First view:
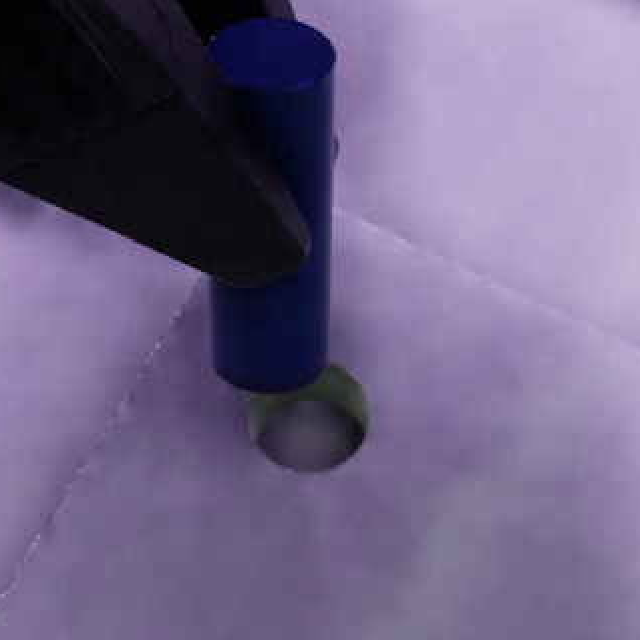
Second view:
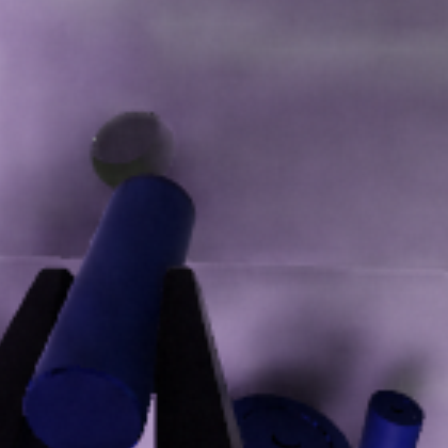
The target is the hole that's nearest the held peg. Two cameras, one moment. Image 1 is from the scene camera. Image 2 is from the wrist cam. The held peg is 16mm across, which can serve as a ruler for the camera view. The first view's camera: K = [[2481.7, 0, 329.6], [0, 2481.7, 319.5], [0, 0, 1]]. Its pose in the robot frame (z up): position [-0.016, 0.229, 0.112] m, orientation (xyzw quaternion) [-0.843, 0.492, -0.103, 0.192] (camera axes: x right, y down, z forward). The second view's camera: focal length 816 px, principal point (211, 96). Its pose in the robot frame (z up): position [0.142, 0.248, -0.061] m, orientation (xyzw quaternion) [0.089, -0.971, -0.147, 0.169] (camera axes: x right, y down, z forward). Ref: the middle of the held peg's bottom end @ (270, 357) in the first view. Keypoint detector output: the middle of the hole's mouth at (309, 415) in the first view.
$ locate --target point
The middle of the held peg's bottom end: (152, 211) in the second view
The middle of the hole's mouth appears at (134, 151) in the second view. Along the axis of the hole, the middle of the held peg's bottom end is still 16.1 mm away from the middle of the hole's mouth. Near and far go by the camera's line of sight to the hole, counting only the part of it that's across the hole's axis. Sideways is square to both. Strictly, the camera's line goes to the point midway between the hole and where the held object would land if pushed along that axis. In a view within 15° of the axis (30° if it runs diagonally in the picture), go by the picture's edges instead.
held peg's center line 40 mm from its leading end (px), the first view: (270, 113)
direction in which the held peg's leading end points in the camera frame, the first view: [-0.02, 0.76, 0.65]
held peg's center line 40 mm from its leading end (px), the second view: (99, 367)
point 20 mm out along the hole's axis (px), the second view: (158, 194)
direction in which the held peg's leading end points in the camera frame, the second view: [0.12, -0.41, 0.91]
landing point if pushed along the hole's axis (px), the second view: (133, 175)
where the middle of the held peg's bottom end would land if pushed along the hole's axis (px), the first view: (274, 404)

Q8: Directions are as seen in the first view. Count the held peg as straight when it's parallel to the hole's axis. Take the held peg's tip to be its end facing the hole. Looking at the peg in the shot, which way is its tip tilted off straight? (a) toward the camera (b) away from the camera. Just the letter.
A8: a

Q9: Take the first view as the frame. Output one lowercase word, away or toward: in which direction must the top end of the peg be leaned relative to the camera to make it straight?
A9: toward

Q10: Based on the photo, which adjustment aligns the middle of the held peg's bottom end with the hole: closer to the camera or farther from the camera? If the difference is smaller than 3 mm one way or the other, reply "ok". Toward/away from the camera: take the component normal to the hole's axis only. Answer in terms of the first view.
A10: ok

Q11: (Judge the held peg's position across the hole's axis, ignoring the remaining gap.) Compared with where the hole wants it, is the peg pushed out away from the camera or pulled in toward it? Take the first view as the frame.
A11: Pushed out

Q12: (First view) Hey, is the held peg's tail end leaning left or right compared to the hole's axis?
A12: right
